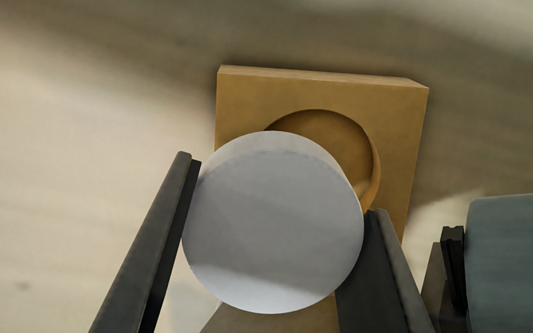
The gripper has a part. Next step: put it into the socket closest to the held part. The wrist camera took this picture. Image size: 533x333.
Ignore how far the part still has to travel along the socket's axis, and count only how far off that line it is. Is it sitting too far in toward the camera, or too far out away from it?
Too far in toward the camera
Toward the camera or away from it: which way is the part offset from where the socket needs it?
Toward
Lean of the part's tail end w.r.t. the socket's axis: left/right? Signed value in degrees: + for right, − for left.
-0.3
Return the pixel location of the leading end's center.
(270, 209)
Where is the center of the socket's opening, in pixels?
(312, 176)
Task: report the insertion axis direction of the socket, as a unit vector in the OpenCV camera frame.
[-0.07, -0.32, 0.94]
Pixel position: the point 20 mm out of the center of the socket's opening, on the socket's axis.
(319, 195)
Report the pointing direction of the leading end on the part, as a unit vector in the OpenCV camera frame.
[-0.06, -0.32, 0.95]
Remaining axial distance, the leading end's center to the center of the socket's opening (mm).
35.0 mm
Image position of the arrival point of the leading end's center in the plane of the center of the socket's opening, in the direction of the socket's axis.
(266, 173)
